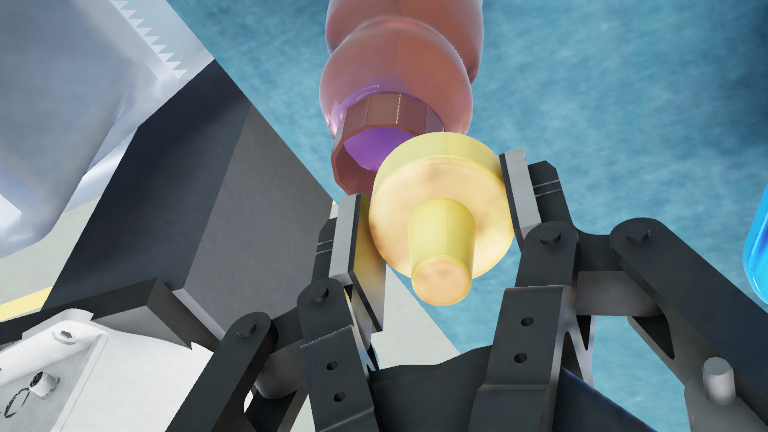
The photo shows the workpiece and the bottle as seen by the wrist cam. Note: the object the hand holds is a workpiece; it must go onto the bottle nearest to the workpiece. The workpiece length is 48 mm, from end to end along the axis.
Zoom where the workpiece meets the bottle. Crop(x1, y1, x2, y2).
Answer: crop(220, 12, 640, 432)
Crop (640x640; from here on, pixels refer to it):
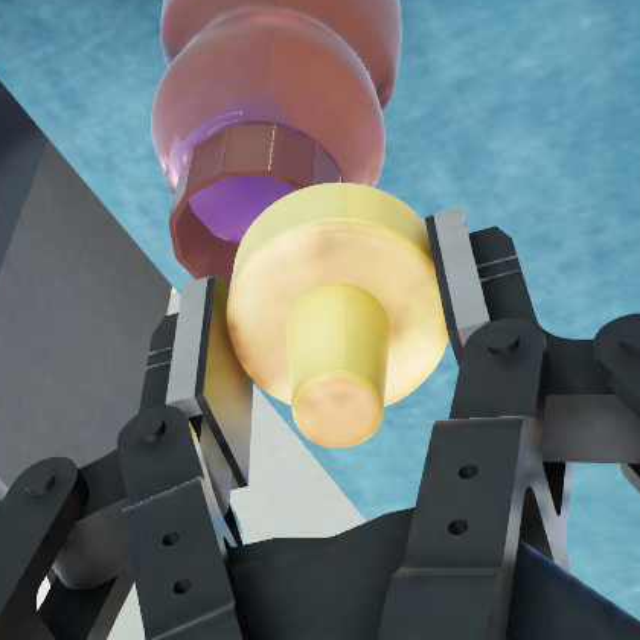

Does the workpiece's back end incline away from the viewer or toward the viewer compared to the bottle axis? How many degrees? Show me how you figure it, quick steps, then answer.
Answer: If it were straight, the workpiece would be seen about 42° from end-on
It's seen about 27° from end-on
Its back end leans 42 - 27 = 15° toward the viewer, so its leading end points away from the viewer
Final answer: toward, 15°

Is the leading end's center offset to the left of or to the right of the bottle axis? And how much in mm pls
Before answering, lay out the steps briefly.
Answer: Leading end at [338, 276], bottle at [254, 239]
Gap along the axis ≈ 9.9 mm
Pushed straight on, it lands at [340, 243]
Its miss has a component of 85.9 px to the right
Scale that way ≈ 4.95 px/mm
Offset = 85.9 / 4.95 = 17.4 mm
Final answer: right, 17.4 mm

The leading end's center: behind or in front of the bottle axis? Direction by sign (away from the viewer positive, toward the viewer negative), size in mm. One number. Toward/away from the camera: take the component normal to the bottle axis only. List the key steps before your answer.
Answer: Leading end at [338, 276], bottle at [254, 239]
Gap along the axis ≈ 9.9 mm
Pushed straight on, it lands at [340, 243]
Its miss has a component of 4.4 px toward the viewer
Scale that way ≈ 3.76 px/mm
Offset = 4.4 / 3.76 = 1.2 mm
Final answer: -1.2
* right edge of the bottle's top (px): [340, 247]
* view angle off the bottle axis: 41°
